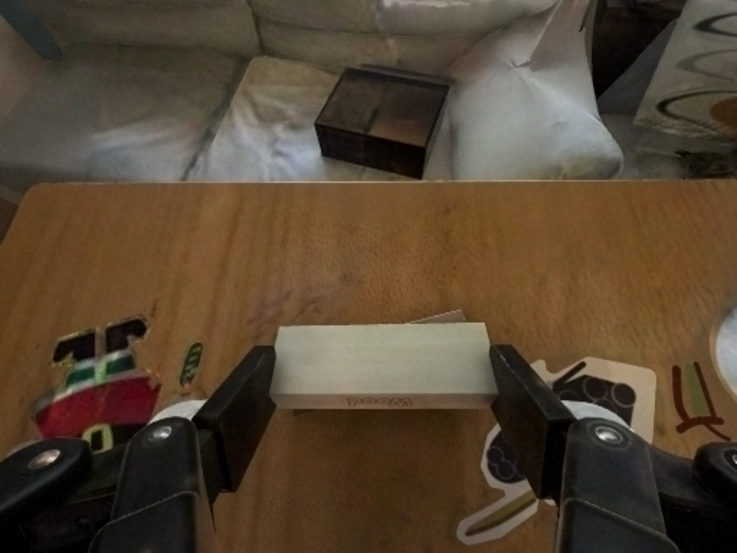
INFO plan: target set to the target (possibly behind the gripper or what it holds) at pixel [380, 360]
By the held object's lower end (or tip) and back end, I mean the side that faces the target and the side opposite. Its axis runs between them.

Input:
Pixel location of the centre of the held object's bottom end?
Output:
(381, 373)
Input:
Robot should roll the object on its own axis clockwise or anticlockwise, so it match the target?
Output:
anticlockwise
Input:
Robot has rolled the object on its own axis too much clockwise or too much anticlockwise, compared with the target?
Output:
clockwise
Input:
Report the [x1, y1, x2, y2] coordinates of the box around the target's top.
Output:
[283, 308, 483, 418]
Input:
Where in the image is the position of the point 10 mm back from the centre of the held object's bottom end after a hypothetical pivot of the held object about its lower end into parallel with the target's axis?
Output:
(381, 372)
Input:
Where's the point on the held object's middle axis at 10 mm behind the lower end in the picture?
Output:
(380, 362)
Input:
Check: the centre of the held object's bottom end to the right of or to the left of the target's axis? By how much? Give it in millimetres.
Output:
0.2 mm right
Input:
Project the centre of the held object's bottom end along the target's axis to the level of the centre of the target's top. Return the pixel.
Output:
(381, 374)
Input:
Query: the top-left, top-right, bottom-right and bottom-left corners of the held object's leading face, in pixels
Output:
(288, 344), (476, 341), (491, 409), (276, 409)
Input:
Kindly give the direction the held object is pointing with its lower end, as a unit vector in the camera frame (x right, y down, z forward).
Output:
[0.06, 0.64, 0.77]
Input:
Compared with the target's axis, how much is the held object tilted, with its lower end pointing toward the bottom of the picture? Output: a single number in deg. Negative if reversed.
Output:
20
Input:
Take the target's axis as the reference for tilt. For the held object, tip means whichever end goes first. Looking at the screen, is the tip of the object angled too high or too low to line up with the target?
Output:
Too low
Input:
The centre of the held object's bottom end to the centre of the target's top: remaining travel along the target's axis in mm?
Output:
Unclear from nearly end-on: about 2 to 16 mm. A look from the side would settle it.
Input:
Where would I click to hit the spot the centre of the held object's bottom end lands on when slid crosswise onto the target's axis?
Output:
(380, 359)
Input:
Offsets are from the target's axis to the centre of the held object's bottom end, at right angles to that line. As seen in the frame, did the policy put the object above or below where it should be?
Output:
Below
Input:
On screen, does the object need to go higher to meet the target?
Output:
Yes
